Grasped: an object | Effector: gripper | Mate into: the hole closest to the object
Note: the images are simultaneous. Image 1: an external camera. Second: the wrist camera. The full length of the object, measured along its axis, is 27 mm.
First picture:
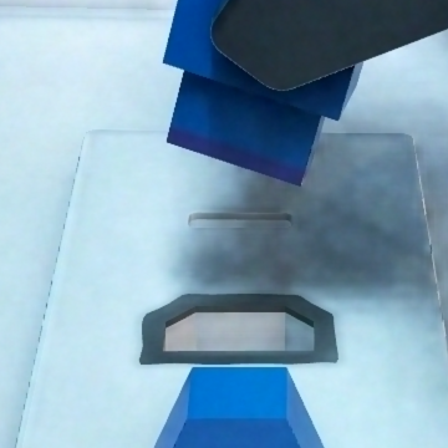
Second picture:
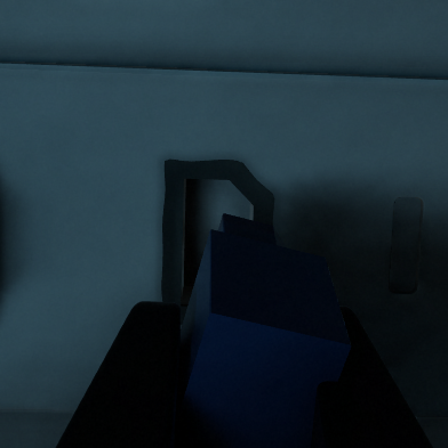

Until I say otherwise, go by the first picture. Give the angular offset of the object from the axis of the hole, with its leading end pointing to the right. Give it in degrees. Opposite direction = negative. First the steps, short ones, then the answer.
Leading end at (241, 151)
10 mm back along its center line: (261, 77)
If it were straight, that would be at (241, 75)
The difference has a component of 19.9 px to the right
At about 8.67 px/mm, that's 19.9 / 8.67 = 2.3 mm
Its rear end leans asin(2.3 / 10) = 13° that way, so its leading end points to the left
Answer: -13
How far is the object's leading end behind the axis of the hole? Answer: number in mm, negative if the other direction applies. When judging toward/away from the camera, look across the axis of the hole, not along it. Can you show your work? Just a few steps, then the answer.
Leading end at (241, 151), hole at (240, 328)
Gap along the axis ≈ 23.8 mm
Pushed straight in, it lands at (240, 318)
Its miss has a component of 9.3 px away from the viewer
Scale that way ≈ 4.45 px/mm
Offset = 9.3 / 4.45 = 2.1 mm
Answer: 2.1
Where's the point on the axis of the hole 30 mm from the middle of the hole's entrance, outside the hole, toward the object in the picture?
(241, 112)
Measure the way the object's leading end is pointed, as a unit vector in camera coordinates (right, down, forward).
[-0.29, 0.86, 0.41]
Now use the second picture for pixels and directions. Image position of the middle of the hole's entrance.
(217, 244)
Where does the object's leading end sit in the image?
(236, 286)
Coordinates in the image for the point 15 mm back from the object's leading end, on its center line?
(240, 358)
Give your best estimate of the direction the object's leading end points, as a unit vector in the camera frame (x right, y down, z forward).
[-0.05, -0.39, 0.92]
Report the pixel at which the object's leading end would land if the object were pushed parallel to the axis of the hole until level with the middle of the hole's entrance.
(232, 244)
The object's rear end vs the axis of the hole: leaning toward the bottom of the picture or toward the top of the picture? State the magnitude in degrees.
13 deg down
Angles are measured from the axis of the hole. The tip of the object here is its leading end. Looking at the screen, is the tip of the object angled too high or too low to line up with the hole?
Too high
